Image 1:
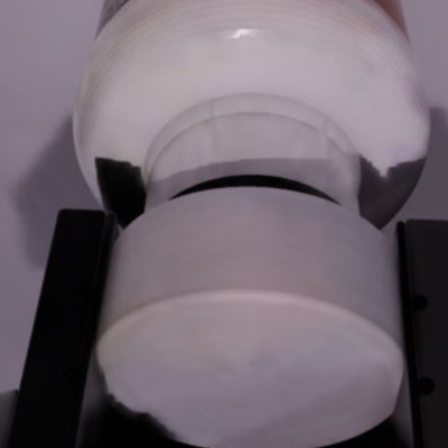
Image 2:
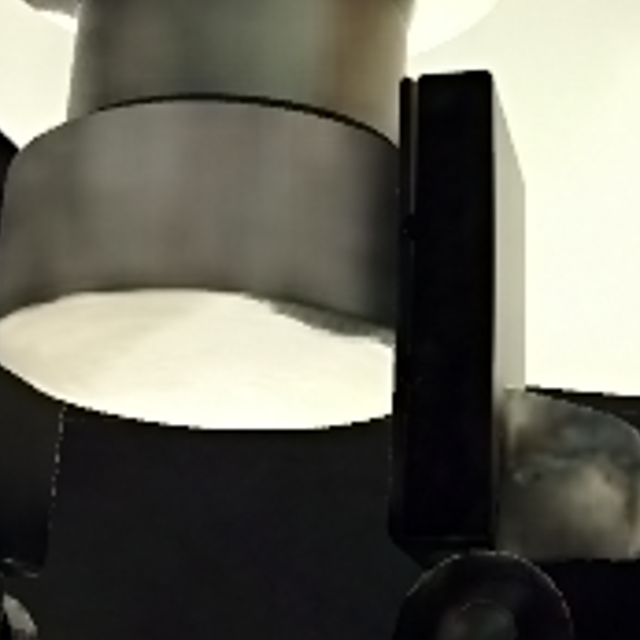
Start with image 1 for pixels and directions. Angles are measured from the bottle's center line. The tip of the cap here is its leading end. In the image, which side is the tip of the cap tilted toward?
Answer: Right
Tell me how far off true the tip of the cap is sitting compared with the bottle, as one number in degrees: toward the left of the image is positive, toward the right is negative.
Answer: -2°
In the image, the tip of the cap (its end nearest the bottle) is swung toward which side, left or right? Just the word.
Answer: right
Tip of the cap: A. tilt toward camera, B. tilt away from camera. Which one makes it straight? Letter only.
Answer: B
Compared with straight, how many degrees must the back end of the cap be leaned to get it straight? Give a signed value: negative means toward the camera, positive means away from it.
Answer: -6°
